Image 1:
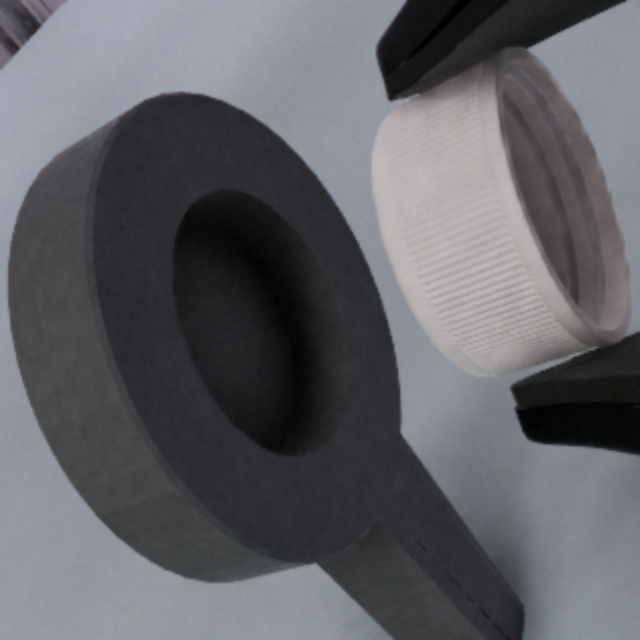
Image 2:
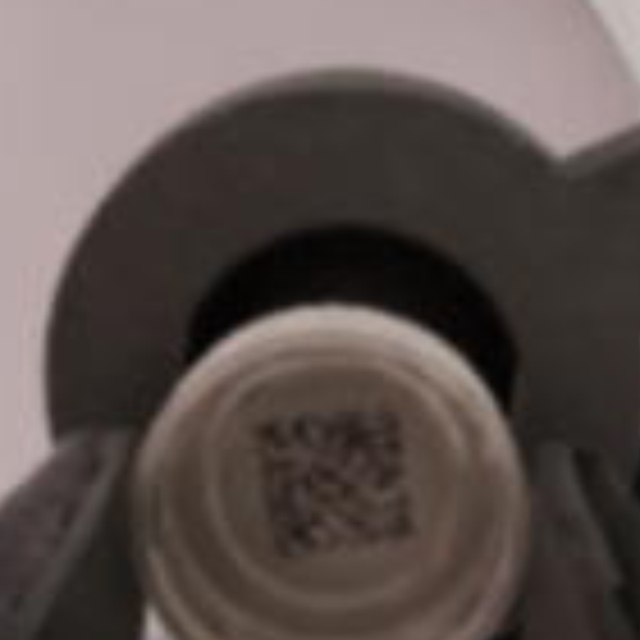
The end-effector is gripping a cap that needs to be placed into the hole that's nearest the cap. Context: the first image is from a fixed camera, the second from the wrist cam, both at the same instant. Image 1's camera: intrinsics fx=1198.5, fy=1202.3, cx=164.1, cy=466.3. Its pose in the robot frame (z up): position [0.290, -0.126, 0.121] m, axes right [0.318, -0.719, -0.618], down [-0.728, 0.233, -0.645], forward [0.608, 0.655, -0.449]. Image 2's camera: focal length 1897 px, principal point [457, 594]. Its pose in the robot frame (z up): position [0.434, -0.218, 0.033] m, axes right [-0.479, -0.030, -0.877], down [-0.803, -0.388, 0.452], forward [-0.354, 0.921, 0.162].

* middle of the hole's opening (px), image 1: [267, 321]
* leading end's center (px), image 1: [439, 246]
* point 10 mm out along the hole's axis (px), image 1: [337, 292]
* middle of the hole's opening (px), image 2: [348, 397]
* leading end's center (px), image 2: [335, 478]
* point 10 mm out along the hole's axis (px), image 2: [344, 429]
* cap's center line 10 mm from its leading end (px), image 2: [331, 513]
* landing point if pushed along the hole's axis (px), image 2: [344, 398]
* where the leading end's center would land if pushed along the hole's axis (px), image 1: [265, 318]

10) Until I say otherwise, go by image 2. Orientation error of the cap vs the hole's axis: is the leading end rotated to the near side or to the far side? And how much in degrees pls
far side, 3°

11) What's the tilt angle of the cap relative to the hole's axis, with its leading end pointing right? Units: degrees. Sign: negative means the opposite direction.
0

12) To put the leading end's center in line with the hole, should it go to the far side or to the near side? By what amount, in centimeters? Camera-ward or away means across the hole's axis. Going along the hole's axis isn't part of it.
0.0 cm
